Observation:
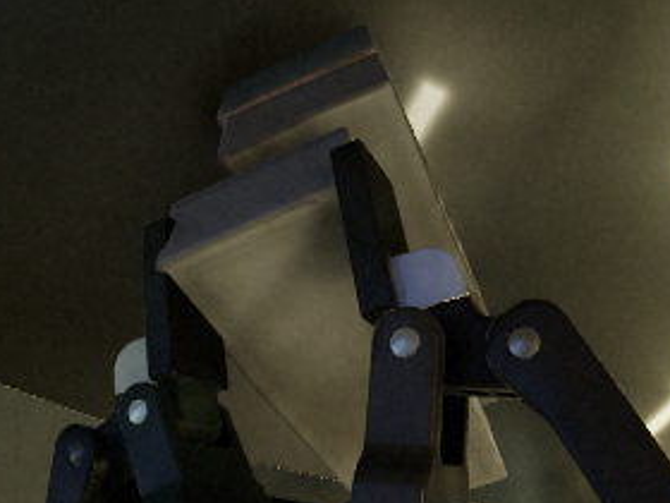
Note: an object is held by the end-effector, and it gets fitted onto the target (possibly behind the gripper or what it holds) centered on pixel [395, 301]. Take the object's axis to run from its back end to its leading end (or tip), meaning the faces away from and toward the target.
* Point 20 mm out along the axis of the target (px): (405, 349)
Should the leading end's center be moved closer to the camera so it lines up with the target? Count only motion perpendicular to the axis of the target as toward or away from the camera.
Yes
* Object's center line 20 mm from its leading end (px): (367, 386)
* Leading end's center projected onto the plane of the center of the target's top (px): (356, 318)
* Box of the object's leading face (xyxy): [169, 122, 487, 461]
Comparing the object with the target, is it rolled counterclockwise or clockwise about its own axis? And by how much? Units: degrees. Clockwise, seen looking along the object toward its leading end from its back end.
Counterclockwise, 0.8°
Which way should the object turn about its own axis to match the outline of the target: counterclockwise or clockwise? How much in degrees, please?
Clockwise, 0.8°
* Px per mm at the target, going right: 3.3
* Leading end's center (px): (359, 335)
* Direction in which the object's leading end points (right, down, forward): [-0.10, -0.55, 0.83]
